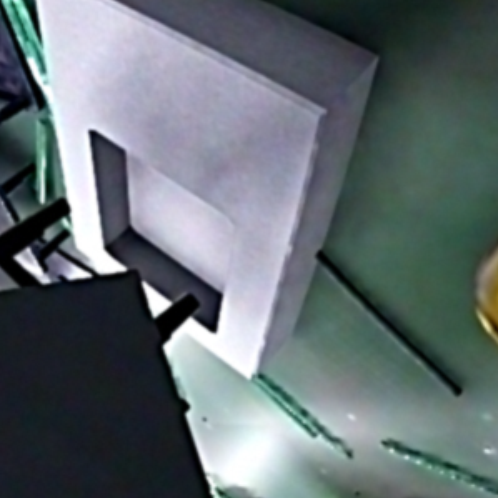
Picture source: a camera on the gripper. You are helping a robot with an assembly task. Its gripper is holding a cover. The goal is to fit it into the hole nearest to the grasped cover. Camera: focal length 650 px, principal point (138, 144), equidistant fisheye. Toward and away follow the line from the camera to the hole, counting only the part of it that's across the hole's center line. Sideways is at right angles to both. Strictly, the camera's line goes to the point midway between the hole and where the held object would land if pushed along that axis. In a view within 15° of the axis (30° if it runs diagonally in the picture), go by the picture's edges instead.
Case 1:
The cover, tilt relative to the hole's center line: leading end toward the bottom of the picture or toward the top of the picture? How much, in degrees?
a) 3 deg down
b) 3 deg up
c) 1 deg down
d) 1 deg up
a
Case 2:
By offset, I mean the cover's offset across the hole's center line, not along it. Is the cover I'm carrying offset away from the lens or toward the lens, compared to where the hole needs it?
It's offset toward the lens.
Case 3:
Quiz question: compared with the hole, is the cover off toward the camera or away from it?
Toward it
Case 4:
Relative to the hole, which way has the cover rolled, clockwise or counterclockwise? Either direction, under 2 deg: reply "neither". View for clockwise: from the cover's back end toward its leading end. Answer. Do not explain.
Counterclockwise
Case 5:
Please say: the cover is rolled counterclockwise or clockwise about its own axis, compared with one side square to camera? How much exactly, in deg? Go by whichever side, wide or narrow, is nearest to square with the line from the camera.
26 deg counterclockwise
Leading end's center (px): (129, 311)
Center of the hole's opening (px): (157, 239)
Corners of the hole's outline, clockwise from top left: (87, 124), (234, 221), (217, 337), (103, 251)
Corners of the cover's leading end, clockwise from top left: (59, 193), (200, 299), (191, 411), (82, 319)
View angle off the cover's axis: 69 deg
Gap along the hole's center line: 22.9 mm
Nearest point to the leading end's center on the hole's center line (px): (83, 306)
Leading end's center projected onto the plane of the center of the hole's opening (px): (210, 234)
